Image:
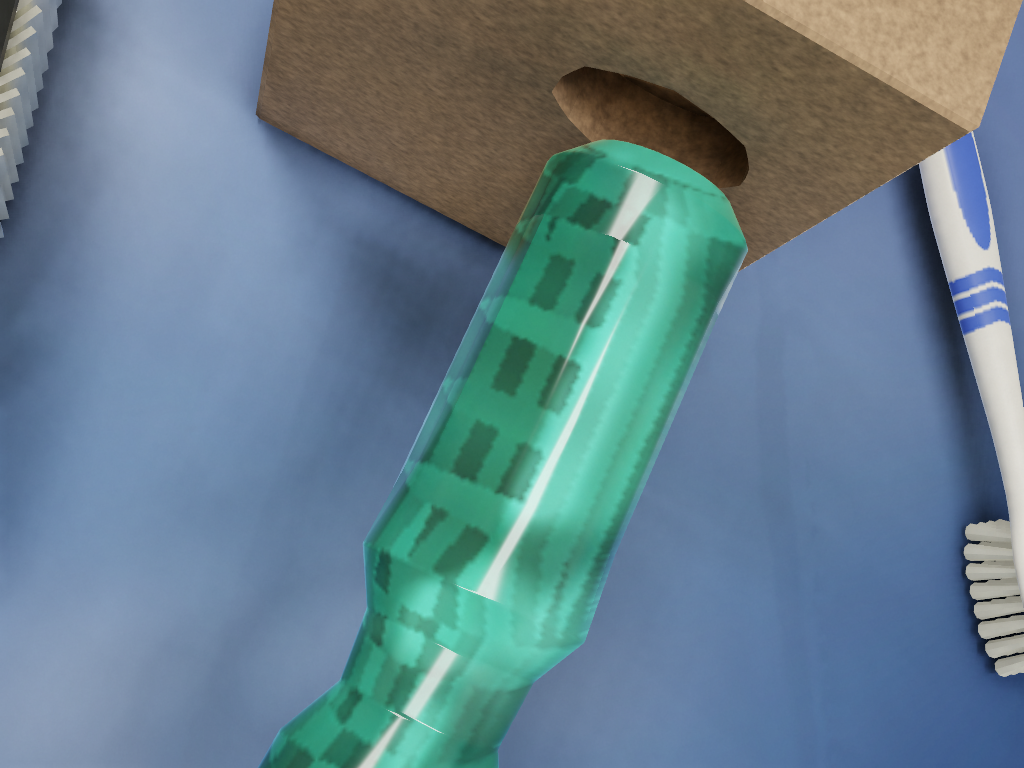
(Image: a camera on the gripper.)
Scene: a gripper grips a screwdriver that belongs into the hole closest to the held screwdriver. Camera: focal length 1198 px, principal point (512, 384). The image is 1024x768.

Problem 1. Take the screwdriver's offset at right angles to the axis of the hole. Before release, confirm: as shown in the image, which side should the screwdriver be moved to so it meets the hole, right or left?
Left

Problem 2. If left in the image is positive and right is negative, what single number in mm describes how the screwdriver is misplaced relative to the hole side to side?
-3 mm

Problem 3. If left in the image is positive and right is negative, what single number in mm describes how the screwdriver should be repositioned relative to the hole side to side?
+3 mm

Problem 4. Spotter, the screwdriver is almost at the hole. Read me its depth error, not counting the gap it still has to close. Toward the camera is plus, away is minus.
+8 mm

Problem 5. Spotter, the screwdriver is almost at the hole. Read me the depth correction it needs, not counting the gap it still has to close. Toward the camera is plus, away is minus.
-8 mm

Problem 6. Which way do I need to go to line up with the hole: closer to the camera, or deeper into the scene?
Deeper into the scene.

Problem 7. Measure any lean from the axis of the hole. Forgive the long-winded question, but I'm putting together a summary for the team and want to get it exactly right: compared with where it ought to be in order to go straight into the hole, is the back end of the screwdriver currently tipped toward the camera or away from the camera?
Away

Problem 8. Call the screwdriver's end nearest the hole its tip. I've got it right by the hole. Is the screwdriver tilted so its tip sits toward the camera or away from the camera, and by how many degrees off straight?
Tip toward the camera, 7°

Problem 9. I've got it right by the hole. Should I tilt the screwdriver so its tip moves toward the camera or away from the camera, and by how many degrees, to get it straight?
Tip away from the camera, 7°
